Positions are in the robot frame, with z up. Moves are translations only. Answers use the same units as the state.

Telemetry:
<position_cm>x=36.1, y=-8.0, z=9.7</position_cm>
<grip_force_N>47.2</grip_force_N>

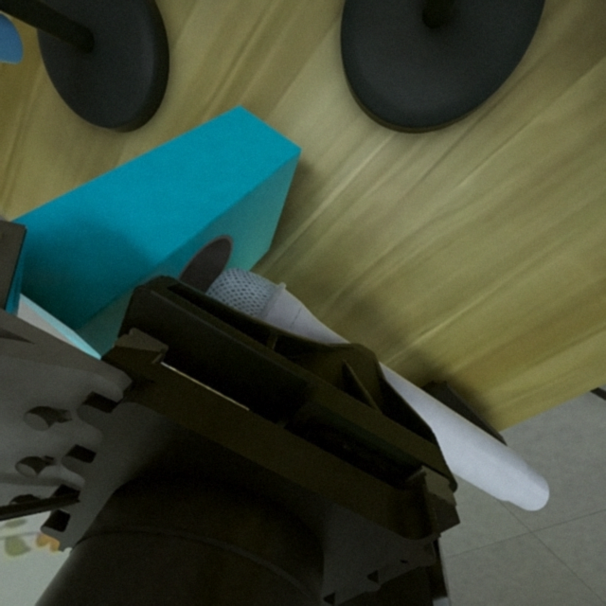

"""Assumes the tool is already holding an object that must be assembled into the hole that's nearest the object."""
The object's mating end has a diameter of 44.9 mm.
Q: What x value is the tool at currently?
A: 36.1 cm
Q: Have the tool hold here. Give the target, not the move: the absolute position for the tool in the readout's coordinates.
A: x=36.1, y=-8.0, z=9.7
